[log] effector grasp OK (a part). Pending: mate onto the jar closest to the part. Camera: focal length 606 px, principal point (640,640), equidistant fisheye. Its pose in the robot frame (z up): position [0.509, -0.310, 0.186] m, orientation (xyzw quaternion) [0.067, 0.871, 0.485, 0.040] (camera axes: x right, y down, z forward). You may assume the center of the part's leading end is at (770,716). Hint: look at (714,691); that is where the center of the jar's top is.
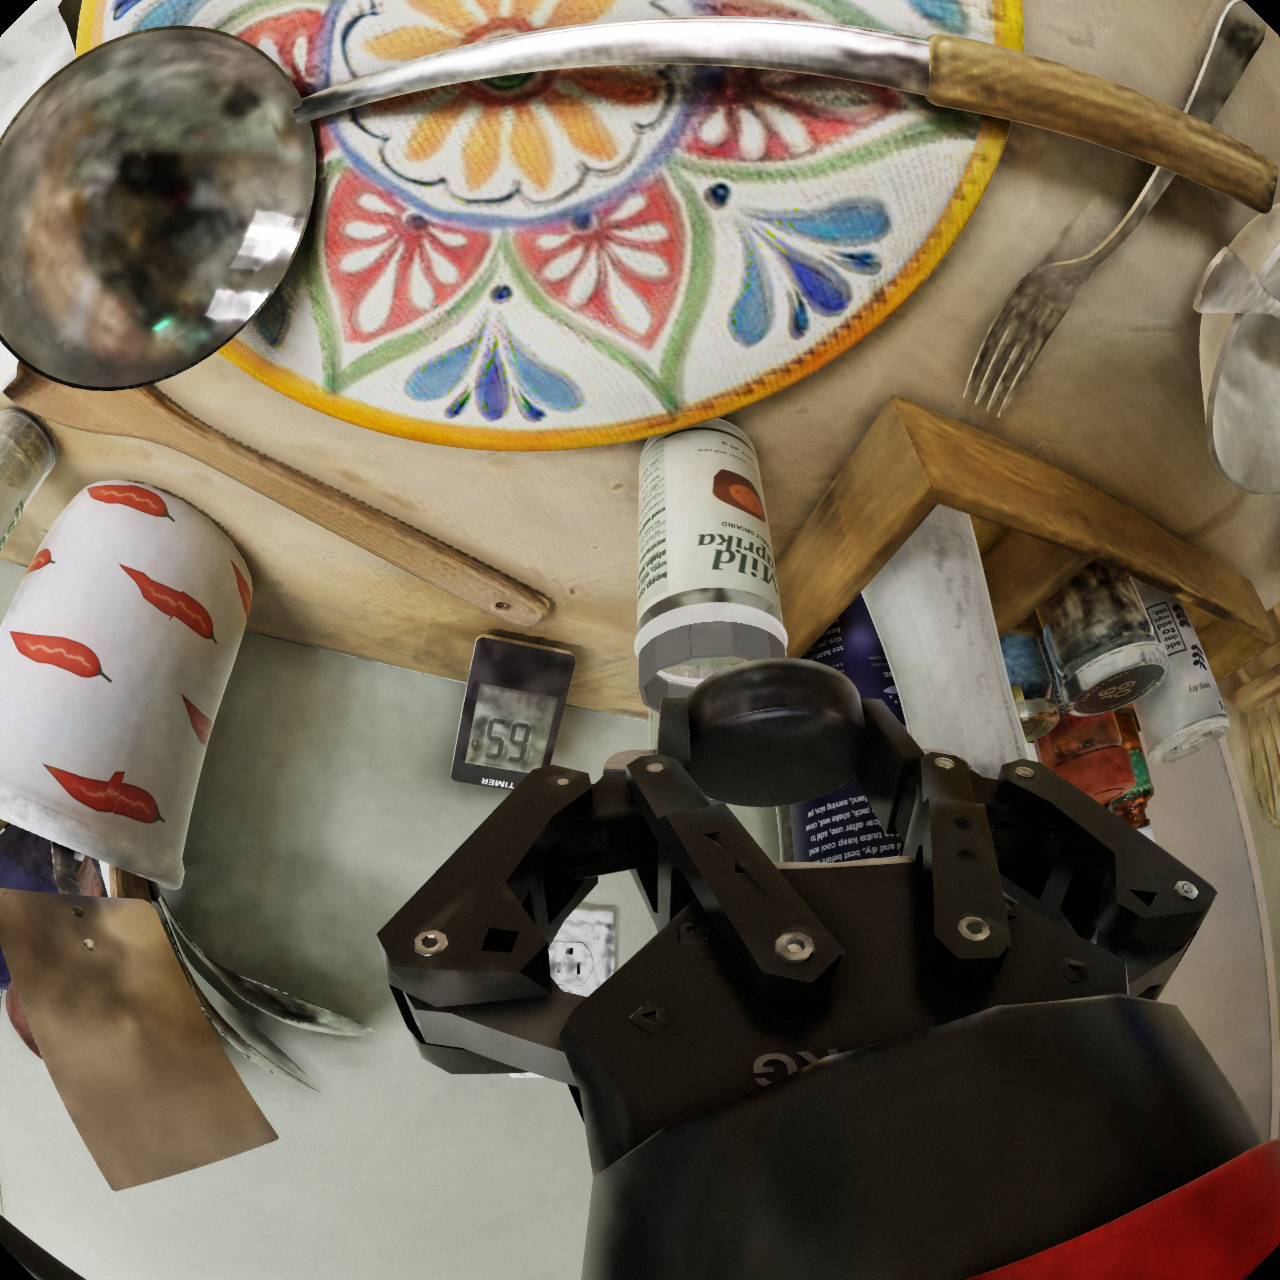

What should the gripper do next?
Swing the part's tail end 11 degrees further from the camera, pivoting on its leading end. Move the part 15.9 mm to the left and 6.1 mm further from the camera. Then slide it straight on.
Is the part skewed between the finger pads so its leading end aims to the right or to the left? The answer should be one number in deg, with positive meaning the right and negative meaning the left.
0
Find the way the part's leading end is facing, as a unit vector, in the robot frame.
[-0.01, 0.20, -0.98]
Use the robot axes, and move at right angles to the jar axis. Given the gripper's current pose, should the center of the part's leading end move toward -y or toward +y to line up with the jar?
+y
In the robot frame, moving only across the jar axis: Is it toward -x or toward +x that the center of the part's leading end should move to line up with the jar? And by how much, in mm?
15.7 mm +x
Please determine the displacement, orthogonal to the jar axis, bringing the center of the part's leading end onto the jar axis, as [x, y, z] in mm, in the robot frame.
[15.7, 6.6, 0.0]
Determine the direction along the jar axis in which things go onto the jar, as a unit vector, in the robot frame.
[0.00, 0.00, -1.00]
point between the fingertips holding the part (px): (769,726)
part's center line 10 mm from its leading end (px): (774,746)
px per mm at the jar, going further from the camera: 1.5
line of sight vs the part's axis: 55 degrees
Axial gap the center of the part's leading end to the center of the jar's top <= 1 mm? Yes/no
no
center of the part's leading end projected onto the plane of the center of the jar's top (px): (766,677)
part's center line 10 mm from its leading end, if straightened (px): (774,749)
